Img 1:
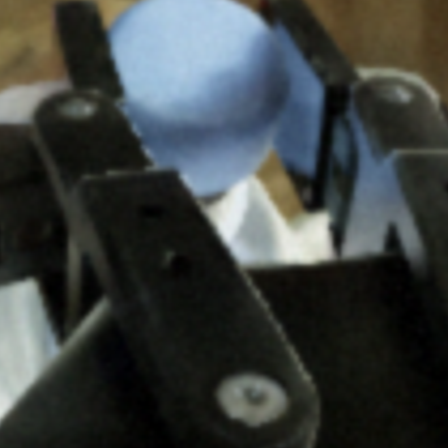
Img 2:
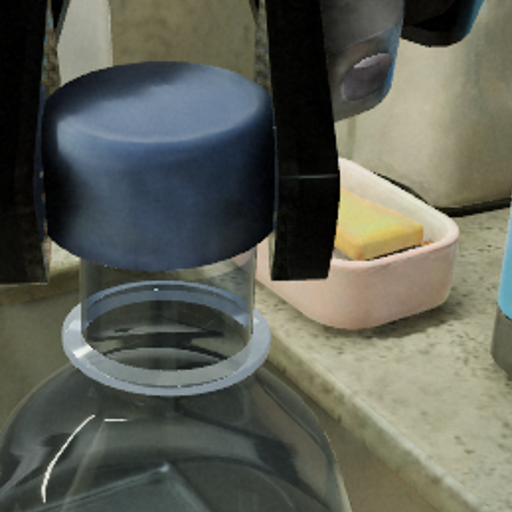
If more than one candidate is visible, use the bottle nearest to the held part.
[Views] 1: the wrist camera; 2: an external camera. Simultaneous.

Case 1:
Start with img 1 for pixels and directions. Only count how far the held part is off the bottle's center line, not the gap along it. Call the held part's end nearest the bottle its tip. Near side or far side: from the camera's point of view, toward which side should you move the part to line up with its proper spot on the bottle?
Near side
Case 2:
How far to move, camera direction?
3 mm toward the camera.
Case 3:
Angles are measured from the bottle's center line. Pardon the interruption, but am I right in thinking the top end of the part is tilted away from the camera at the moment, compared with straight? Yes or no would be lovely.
Yes
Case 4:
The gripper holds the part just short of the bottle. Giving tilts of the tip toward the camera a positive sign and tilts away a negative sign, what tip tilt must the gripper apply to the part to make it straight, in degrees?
-3°
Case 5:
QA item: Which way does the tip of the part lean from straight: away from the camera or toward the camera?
The tip leans 3° toward the camera.
